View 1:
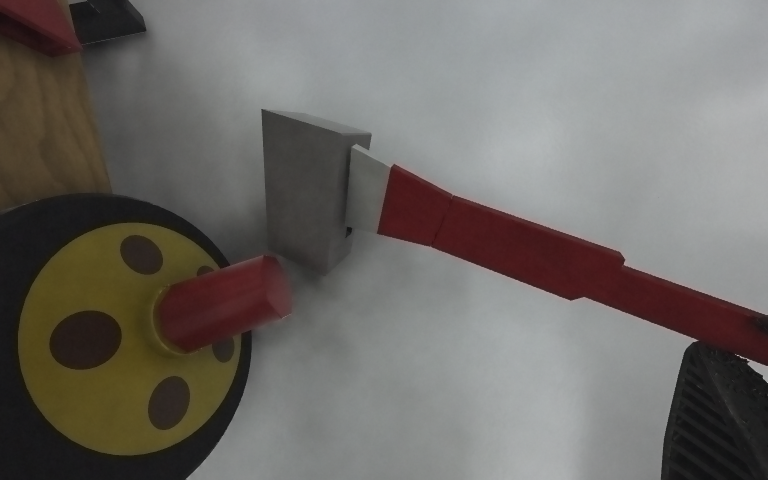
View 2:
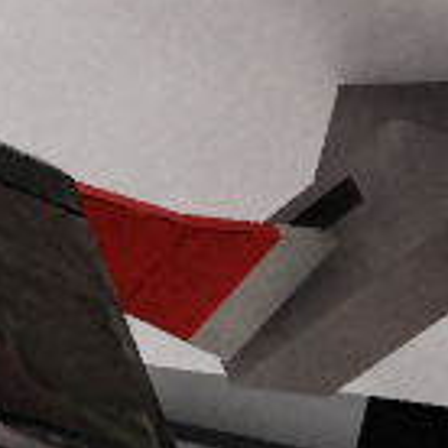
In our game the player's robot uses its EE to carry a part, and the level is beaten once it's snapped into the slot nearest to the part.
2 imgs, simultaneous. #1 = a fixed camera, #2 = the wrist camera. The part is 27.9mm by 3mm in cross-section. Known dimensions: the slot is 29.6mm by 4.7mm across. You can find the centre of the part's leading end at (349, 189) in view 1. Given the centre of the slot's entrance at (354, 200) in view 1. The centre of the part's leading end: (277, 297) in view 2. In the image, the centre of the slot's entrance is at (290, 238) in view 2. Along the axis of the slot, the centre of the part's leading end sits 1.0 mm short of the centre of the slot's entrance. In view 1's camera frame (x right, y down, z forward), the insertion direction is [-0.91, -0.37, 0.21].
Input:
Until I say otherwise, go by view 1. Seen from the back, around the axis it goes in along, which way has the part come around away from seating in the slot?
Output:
Counterclockwise
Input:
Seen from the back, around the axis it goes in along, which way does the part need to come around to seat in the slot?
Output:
Clockwise
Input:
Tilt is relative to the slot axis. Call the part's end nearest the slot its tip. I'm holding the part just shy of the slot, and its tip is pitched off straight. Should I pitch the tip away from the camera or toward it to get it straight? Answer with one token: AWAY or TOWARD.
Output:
AWAY
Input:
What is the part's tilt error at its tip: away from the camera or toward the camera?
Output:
The tip is off by 4° toward the camera.
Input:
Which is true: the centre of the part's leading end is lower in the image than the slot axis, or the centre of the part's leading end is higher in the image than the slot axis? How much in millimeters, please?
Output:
2.9 mm higher
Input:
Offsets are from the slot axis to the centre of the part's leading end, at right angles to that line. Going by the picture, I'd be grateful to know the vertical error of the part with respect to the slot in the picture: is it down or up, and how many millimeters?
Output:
Up, 2.9 mm
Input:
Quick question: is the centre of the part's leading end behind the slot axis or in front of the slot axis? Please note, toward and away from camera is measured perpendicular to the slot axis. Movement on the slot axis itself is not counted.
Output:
In front
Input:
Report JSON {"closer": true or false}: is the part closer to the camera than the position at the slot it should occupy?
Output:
{"closer": true}
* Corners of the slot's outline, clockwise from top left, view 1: (357, 158), (364, 157), (351, 233), (345, 238)
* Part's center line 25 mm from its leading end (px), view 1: (424, 217)
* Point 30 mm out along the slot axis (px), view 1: (435, 230)
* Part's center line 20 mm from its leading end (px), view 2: (194, 274)
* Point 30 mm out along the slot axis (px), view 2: (164, 213)
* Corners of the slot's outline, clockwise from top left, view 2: (221, 274), (350, 174), (363, 200), (232, 300)
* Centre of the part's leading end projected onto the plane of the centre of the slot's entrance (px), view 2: (281, 297)
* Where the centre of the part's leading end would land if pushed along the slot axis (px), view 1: (346, 188)
